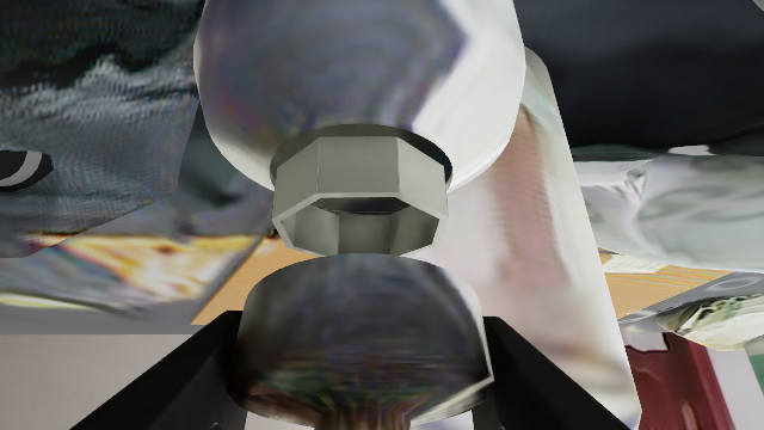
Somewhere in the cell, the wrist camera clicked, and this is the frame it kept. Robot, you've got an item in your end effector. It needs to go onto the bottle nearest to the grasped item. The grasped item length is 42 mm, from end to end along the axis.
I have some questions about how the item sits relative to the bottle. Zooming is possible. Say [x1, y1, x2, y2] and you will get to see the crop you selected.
[190, 60, 560, 430]
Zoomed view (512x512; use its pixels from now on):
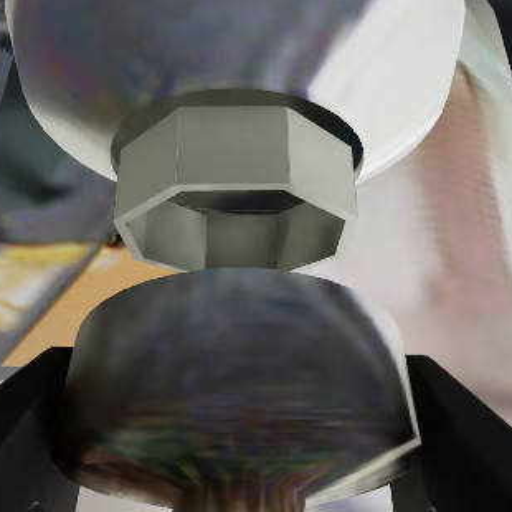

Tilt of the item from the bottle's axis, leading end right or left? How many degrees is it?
0°

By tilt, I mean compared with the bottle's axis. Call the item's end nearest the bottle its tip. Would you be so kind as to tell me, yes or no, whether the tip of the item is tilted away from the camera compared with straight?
Yes

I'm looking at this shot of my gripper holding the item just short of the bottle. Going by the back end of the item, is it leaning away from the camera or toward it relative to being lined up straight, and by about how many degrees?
Toward the camera, 13°

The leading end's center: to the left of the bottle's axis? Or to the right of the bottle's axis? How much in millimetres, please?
0.5 mm right

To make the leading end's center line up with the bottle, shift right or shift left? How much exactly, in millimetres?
0.5 mm left

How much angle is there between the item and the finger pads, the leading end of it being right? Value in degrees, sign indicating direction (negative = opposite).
-1
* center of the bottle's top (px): [237, 240]
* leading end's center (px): [240, 352]
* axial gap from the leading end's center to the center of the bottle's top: 14.3 mm
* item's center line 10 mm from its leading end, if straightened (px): [239, 443]
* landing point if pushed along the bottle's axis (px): [241, 241]
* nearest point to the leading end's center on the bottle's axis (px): [235, 352]
